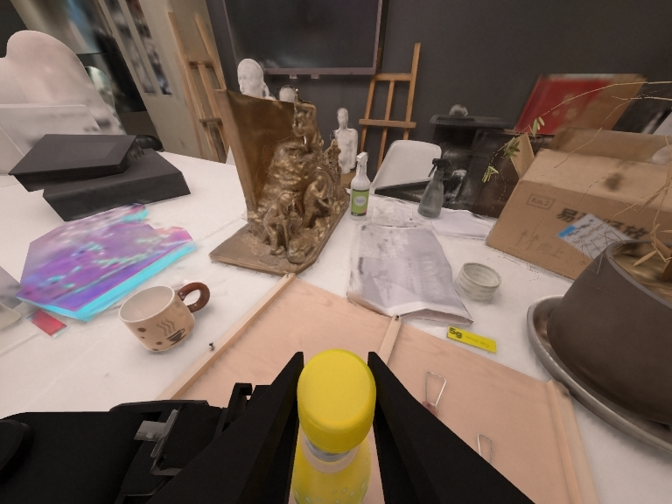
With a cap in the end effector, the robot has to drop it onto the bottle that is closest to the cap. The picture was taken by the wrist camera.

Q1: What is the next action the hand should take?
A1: Swing the cap's upper end 6° down in the image, pivoting on its lower end. Move the cap 2.6 mm left. Then slide it straight on.
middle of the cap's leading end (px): x=336, y=405
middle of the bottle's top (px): x=330, y=420
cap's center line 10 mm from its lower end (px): x=336, y=393
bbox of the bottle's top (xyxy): [304, 391, 356, 456]
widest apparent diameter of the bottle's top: 65 px
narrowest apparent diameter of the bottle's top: 53 px
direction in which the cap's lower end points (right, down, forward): [-0.01, 0.85, 0.53]
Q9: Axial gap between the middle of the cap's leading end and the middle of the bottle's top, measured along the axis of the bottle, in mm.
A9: Unclear from nearly end-on: roughly 17 to 31 mm. A look from the side would help.
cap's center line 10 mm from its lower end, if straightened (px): x=336, y=396
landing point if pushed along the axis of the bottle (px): x=335, y=420
